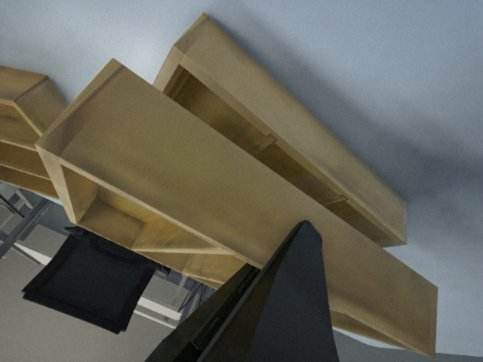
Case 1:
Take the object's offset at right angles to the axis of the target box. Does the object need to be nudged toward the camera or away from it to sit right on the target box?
Away from it

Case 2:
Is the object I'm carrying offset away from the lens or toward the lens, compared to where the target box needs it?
It's offset toward the lens.

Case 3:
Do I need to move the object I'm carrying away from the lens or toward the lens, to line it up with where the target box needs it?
I need to move it away from the lens.

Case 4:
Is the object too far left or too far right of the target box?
right

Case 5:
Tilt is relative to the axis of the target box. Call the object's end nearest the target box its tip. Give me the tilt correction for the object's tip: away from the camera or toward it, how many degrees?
Away from the camera, 8°

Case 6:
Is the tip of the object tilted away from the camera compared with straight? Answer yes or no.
no

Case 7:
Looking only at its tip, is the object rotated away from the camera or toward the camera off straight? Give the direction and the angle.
Toward the camera, 8°
